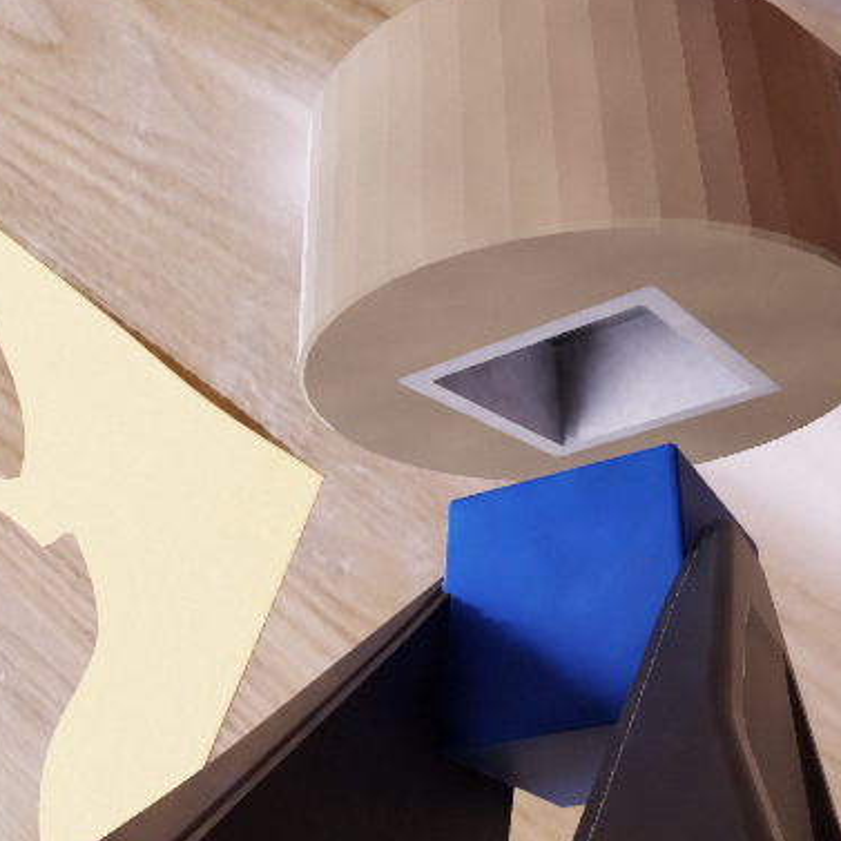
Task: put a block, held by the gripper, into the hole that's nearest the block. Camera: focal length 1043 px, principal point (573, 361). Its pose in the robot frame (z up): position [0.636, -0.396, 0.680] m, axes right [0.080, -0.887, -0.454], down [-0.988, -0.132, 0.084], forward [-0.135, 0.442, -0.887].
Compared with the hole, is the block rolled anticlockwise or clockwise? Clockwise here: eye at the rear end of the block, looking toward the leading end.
Clockwise
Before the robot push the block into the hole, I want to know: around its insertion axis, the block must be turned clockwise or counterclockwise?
Counterclockwise
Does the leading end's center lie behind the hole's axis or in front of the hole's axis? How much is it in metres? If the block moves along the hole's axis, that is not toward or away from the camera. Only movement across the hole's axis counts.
0.0050 m in front
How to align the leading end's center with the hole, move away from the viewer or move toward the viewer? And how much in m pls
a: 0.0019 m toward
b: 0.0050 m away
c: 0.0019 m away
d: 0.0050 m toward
b
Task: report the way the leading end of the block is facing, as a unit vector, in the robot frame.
[0.72, 0.38, -0.58]
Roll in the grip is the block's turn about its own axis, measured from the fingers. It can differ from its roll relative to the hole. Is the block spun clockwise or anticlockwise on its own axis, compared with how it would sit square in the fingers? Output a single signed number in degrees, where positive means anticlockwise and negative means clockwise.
3
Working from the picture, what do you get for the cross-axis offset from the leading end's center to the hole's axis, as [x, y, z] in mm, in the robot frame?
[-2.7, 1.4, -3.9]
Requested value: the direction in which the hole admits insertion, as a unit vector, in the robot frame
[0.82, 0.38, -0.43]
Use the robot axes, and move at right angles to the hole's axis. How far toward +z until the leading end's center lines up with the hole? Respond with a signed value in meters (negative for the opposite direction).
-0.0039
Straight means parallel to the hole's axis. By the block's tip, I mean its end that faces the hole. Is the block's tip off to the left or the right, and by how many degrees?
The right, 3°
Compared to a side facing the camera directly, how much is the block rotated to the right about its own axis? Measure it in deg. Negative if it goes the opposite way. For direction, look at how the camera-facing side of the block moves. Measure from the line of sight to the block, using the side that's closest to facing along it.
-24
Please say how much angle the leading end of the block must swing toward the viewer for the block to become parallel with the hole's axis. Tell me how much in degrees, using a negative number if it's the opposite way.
10
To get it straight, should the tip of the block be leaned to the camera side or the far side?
Lean it 10° to the camera side.
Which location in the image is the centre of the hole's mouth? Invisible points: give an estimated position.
(597, 385)
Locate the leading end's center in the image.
(609, 521)
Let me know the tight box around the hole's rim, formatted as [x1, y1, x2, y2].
[429, 303, 753, 446]
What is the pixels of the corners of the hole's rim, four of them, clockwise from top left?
(429, 381), (642, 303), (753, 388), (562, 446)
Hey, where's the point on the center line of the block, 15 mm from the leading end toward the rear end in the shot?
(614, 658)
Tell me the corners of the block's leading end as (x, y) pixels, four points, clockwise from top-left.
(446, 498), (674, 438), (758, 543), (557, 587)
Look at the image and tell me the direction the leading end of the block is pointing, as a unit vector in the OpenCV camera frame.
[-0.02, -0.81, 0.59]
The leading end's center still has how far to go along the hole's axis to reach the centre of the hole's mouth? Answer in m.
0.0183 m
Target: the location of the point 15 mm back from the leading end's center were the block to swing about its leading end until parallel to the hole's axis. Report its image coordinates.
(622, 665)
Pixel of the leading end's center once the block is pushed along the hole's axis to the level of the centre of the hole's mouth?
(594, 367)
